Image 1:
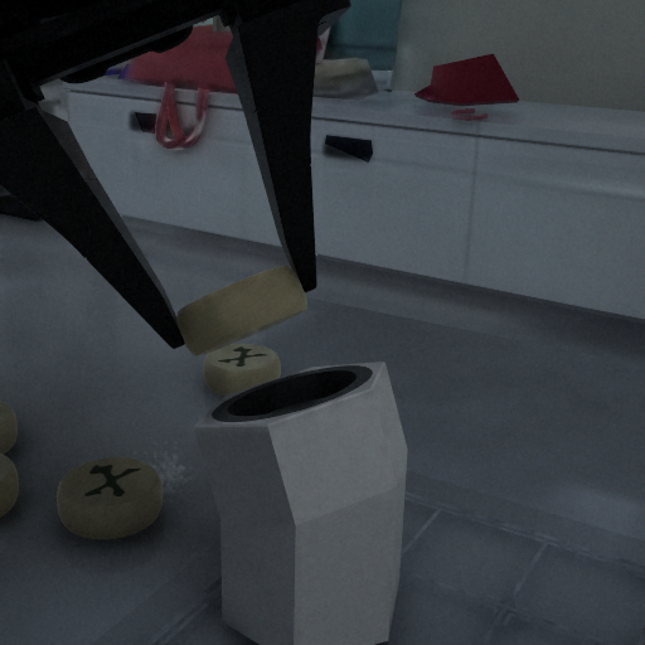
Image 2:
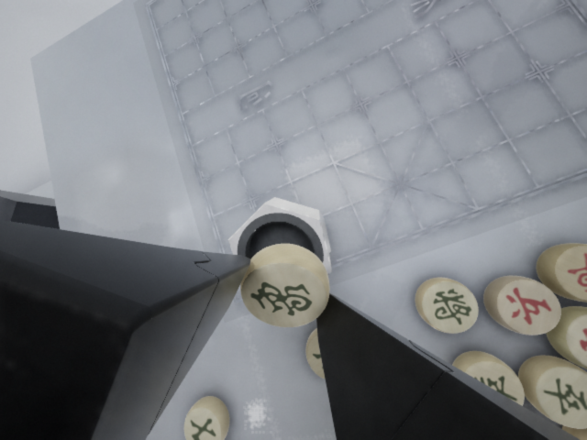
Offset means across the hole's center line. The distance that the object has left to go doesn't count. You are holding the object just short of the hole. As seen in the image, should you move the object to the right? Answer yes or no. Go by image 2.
No
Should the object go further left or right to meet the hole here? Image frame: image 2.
left
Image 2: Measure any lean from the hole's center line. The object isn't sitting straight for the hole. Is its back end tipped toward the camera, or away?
Away
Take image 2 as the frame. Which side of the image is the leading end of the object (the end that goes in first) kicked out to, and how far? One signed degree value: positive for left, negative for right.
6°
